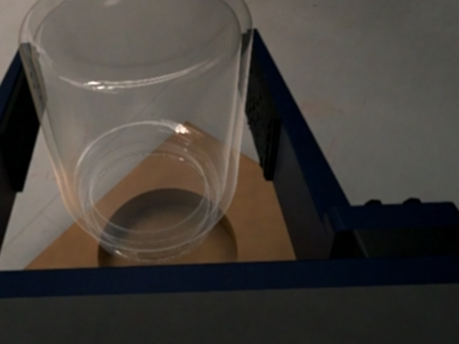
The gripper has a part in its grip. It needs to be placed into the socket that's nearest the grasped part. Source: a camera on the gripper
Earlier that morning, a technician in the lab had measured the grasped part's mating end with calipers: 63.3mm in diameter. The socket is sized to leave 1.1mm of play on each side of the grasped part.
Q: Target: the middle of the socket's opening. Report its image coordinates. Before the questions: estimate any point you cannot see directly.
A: (166, 247)
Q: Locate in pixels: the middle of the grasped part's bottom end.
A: (150, 202)
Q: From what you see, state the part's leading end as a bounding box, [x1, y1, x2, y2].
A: [84, 152, 216, 264]
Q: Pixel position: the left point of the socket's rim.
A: (97, 264)
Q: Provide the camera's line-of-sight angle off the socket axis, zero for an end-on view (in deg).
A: 29
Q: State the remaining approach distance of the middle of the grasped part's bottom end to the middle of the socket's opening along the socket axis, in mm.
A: 19.7 mm
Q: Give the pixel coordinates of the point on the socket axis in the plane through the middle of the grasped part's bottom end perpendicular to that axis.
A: (160, 225)
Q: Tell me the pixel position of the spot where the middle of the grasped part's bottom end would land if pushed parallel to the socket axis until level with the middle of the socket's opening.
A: (155, 225)
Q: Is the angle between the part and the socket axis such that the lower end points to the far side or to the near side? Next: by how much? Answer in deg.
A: 1 degree to the near side
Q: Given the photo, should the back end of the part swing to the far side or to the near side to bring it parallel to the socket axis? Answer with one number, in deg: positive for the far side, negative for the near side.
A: -1
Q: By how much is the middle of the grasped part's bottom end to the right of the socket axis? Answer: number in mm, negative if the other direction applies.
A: -2.3
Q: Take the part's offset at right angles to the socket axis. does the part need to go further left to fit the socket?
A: no
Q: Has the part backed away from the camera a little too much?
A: Yes
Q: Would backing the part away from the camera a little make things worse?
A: Yes
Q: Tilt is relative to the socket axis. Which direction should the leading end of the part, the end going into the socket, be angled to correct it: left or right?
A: right
